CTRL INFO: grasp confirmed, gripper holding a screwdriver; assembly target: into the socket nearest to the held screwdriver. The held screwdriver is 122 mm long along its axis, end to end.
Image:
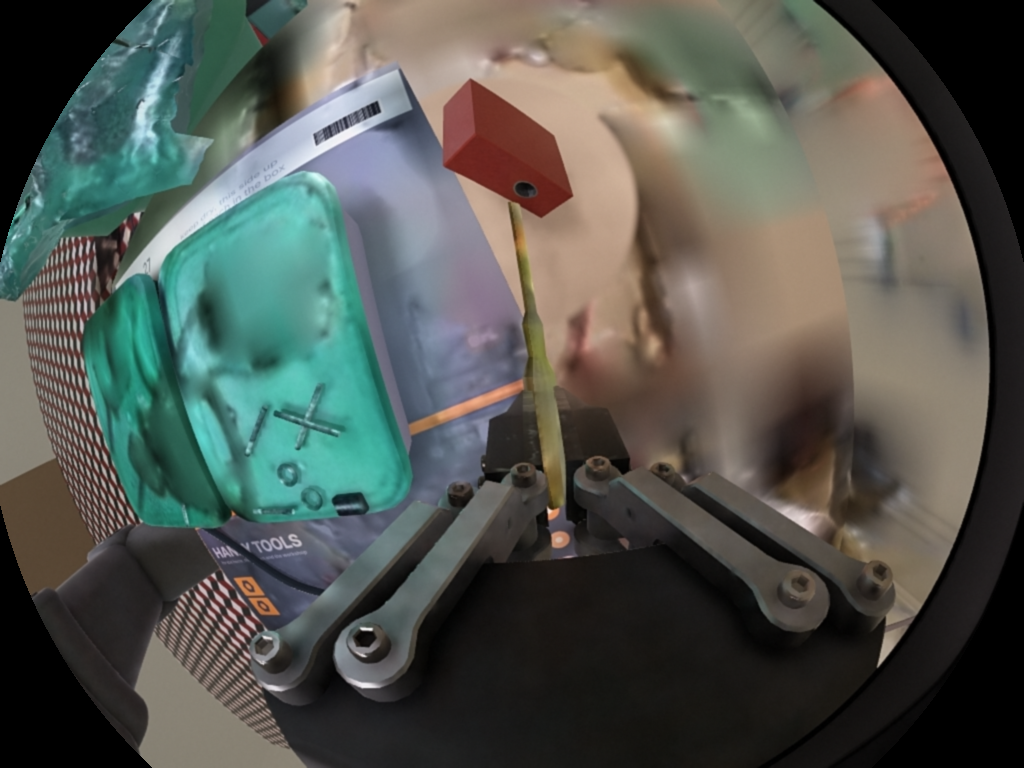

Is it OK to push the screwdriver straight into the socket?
Not yet. Tilt the screwdriver's rear end 15° to the near side, pivoting on its leading end. Move the screwdriver 6 mm right and 4 mm to the near side. Then push it straight in.
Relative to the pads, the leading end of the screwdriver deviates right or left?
left
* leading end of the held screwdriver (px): (513, 203)
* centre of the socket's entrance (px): (525, 189)
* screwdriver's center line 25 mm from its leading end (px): (522, 259)
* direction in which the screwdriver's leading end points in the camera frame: [-0.13, -0.99, -0.01]
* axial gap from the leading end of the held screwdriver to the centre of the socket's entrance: 2 mm
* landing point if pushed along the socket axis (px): (512, 199)
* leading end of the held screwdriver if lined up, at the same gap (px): (526, 194)
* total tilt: 15°
